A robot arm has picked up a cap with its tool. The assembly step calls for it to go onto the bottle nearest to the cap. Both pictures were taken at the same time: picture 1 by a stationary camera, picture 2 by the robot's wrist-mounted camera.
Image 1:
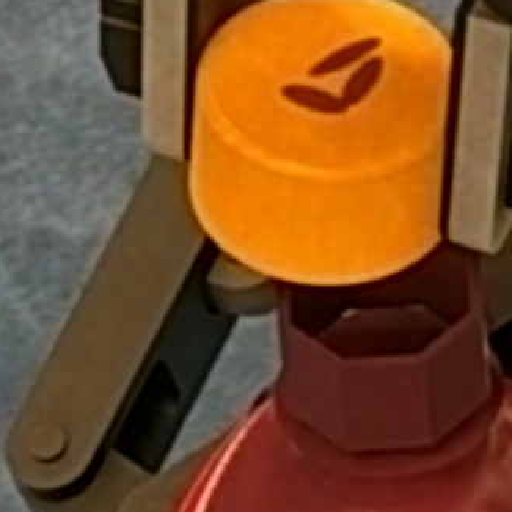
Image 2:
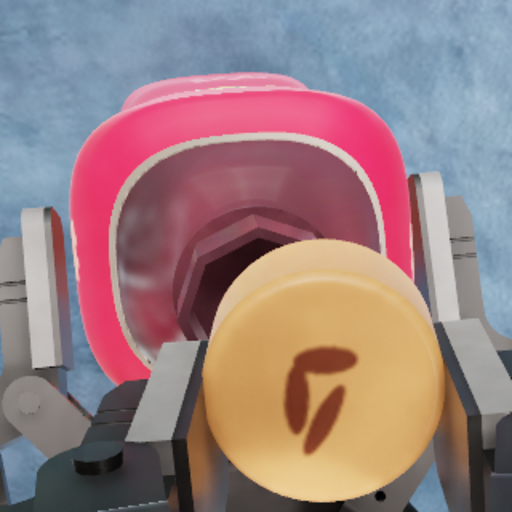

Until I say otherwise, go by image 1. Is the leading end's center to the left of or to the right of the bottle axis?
Left
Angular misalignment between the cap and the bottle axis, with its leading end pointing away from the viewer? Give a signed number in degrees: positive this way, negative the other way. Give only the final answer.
0
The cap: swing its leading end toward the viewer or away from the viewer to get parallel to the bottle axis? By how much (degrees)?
0°
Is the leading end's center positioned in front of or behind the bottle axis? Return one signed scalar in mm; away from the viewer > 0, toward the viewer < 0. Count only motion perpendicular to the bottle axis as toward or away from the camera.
5.7
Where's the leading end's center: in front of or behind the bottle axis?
Behind
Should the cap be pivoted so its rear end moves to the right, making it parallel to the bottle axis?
No
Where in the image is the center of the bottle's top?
[378, 290]
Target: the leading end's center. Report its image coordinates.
[324, 188]
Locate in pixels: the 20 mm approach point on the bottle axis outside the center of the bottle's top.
[366, 168]
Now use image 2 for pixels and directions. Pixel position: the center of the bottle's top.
[265, 313]
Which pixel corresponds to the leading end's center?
[323, 347]
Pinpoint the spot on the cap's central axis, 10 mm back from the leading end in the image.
[323, 370]
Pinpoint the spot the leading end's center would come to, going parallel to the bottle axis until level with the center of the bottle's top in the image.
[314, 328]
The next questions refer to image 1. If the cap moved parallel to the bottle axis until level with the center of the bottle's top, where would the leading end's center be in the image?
[331, 259]
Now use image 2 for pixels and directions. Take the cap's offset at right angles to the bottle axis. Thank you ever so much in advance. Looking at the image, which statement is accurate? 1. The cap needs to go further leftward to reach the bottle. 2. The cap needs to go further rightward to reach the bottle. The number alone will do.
1
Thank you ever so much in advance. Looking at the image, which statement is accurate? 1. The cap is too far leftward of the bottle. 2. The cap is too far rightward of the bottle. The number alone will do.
2
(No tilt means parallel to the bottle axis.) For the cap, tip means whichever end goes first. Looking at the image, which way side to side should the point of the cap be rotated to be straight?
Left
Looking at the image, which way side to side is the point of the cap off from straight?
Right
